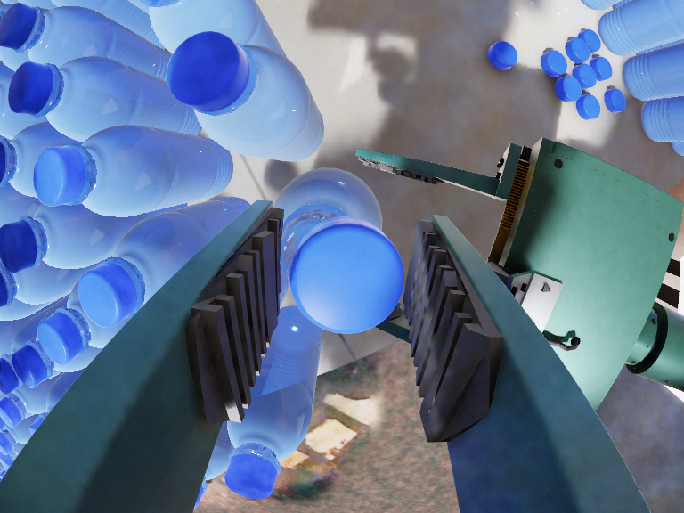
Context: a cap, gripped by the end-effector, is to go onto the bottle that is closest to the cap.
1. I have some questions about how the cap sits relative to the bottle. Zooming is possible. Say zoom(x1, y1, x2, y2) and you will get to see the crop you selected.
zoom(220, 90, 480, 350)
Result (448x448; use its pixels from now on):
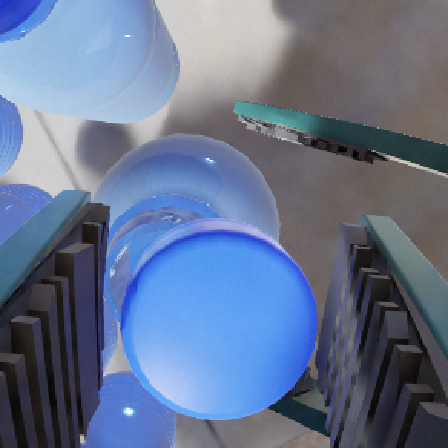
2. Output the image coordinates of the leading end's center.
[215, 308]
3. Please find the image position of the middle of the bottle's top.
[164, 283]
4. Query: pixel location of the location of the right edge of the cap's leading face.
[303, 306]
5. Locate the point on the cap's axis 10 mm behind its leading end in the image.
[219, 325]
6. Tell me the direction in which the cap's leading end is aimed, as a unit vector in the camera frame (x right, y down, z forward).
[-0.05, -0.21, 0.98]
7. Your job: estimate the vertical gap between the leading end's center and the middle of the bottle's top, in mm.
17 mm
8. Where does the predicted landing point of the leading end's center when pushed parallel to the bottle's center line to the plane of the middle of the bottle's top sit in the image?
[215, 282]
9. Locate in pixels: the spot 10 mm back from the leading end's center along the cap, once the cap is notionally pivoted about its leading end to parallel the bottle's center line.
[214, 328]
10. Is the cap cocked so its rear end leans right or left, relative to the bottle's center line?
right
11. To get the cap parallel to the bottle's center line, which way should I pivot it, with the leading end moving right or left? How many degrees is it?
right, 4°
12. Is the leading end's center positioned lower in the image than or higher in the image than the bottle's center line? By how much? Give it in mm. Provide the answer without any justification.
0 mm
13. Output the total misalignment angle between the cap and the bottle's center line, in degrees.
5°
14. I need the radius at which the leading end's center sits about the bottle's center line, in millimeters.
10 mm
